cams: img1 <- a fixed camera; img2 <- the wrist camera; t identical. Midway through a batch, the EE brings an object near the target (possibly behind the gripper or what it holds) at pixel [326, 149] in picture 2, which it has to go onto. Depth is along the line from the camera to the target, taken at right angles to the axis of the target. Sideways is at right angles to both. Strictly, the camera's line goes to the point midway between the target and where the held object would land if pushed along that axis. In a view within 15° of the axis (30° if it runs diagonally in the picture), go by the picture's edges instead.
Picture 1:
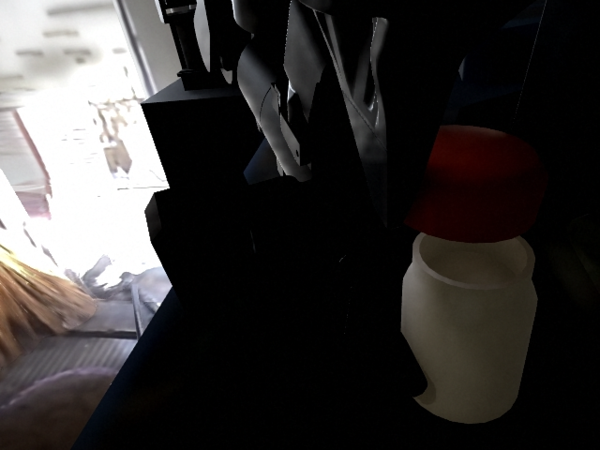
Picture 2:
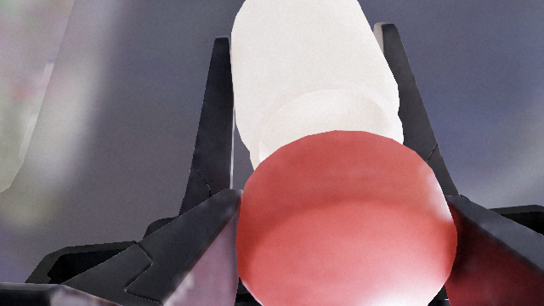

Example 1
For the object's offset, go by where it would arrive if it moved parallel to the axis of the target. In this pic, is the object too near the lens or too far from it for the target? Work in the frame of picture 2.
Too far
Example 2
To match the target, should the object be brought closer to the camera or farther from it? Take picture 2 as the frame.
Closer
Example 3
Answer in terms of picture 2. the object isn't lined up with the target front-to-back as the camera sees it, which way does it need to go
forward, toward the camera
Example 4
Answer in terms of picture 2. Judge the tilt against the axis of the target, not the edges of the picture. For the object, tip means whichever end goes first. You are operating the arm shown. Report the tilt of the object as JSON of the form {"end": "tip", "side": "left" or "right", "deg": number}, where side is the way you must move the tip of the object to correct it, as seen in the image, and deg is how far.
{"end": "tip", "side": "left", "deg": 5}
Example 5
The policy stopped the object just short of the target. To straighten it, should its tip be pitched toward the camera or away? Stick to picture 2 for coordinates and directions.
Its tip should be pitched toward the camera.
